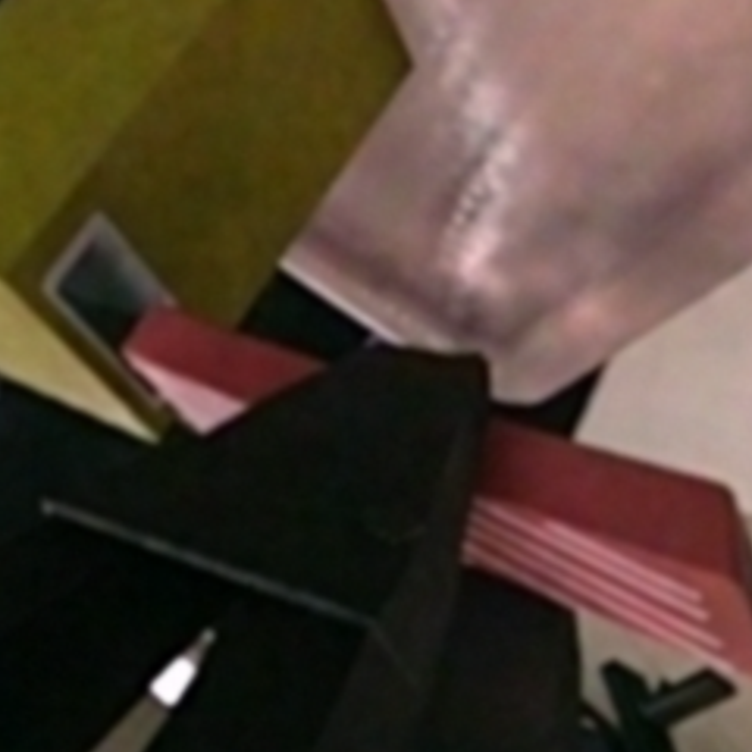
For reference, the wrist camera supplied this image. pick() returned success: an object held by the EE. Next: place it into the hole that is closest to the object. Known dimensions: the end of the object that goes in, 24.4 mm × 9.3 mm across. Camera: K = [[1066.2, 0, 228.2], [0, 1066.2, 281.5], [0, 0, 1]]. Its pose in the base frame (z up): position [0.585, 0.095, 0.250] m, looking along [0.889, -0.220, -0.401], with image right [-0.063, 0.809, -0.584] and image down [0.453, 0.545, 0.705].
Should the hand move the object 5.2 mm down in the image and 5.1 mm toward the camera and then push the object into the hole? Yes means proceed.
No. That move goes the wrong way. Move the object 5.2 mm up in the image and 5.1 mm toward the camera. Then guide it straight in.

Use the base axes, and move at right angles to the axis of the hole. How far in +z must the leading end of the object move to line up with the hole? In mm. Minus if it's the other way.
-2.3

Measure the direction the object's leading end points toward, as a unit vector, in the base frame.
[0.57, -0.82, -0.01]

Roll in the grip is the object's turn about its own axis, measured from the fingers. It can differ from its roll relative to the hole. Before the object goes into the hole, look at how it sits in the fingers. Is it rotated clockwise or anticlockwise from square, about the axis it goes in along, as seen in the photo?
It's rotated anticlockwise from square.

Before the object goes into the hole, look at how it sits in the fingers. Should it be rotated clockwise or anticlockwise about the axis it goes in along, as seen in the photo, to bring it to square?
It should be rotated clockwise.

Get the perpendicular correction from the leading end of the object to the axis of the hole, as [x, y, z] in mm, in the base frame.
[-5.7, -3.9, -2.3]
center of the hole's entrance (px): (129, 315)
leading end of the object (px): (182, 373)
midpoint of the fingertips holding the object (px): (513, 431)
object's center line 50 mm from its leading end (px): (490, 492)
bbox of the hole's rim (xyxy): [51, 224, 196, 398]
